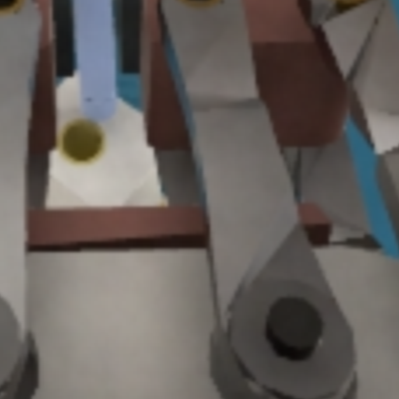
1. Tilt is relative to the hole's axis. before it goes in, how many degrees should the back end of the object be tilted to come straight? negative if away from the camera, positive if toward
+8°
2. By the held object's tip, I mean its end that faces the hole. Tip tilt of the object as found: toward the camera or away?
As found, the tip is tilted 8° toward the camera.
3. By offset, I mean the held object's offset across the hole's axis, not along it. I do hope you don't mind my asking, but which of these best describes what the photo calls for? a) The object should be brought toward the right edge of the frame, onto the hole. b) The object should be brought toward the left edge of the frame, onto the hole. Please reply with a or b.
b
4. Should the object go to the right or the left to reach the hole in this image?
The left
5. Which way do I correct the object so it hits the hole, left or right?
left
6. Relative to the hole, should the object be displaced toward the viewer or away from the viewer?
Toward the viewer
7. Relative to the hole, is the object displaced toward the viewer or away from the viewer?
Away from the viewer
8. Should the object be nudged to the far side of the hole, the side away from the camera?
No
